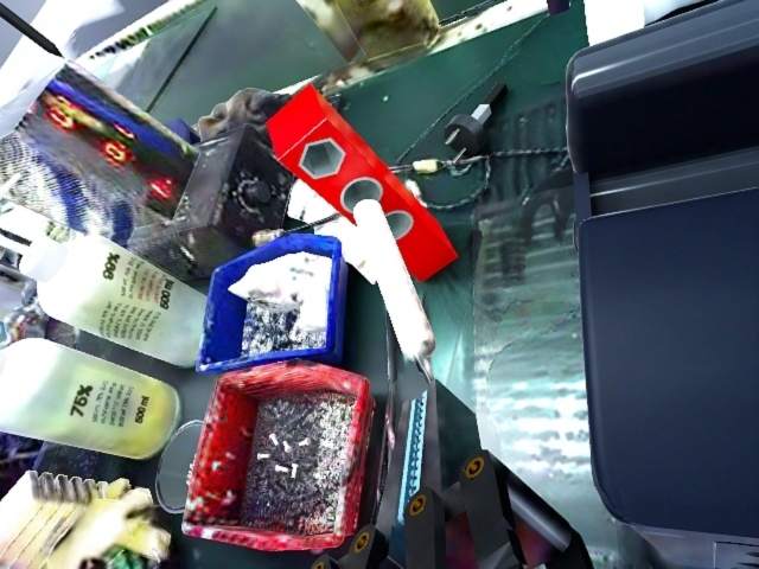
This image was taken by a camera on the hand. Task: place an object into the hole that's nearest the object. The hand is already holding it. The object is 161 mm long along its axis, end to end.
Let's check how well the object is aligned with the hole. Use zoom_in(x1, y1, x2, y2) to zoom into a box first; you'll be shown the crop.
zoom_in(300, 140, 440, 280)
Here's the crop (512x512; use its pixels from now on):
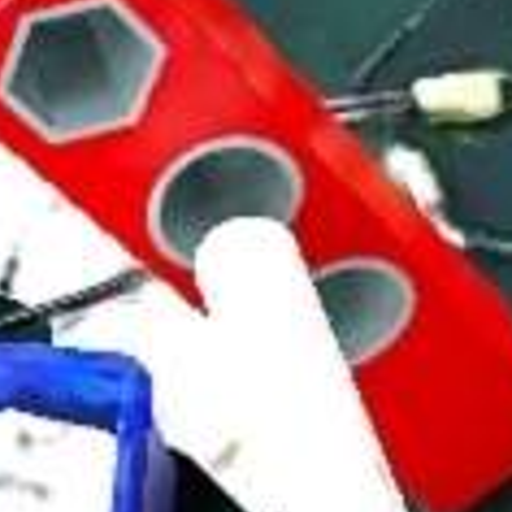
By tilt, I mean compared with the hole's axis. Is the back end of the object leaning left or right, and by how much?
Left, 2°
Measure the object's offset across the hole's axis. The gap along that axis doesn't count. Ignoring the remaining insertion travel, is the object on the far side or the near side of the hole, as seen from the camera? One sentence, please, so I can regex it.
It is on the far side.
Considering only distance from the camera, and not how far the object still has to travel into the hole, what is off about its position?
It is too far from the camera
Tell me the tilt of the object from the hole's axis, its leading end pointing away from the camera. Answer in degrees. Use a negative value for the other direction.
1
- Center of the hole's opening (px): (224, 206)
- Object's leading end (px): (240, 248)
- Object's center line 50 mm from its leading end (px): (325, 464)
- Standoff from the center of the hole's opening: 7.8 mm
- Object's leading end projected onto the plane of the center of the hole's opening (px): (226, 219)
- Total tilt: 2°
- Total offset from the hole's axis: 2.8 mm
